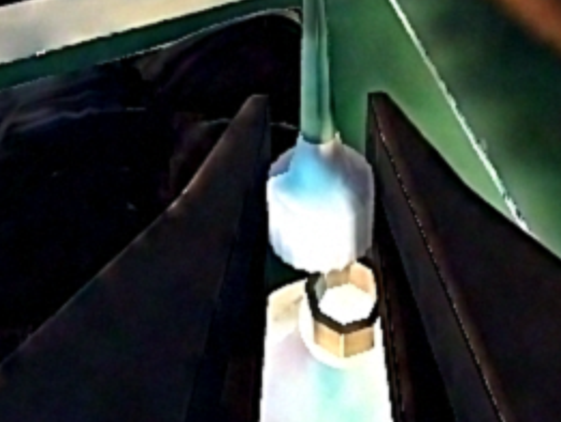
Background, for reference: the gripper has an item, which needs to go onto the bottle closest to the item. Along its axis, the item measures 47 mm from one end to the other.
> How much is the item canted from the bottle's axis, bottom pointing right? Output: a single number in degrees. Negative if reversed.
1
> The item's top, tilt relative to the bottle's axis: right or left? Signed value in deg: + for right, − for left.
-1
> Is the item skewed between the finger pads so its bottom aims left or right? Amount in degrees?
right, 1 degree
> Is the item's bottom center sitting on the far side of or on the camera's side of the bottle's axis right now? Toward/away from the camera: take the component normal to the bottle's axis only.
far side
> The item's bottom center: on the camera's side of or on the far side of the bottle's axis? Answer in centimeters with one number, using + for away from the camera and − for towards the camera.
0.73
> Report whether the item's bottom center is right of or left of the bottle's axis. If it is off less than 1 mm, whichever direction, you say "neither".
left
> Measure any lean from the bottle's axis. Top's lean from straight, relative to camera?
12° away from the camera.
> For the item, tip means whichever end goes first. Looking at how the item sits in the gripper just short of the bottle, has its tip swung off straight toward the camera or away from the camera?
Its tip has swung 12° toward the camera.
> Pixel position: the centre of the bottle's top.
[346, 290]
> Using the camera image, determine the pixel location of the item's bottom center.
[321, 228]
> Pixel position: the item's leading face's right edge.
[375, 227]
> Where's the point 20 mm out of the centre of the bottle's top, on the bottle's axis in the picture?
[347, 213]
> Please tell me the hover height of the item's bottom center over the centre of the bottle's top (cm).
0.40 cm
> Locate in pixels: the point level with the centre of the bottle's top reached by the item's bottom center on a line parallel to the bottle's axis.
[321, 242]
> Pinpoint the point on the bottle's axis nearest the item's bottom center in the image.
[346, 276]
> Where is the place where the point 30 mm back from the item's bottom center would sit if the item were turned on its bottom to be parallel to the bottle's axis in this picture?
[318, 98]
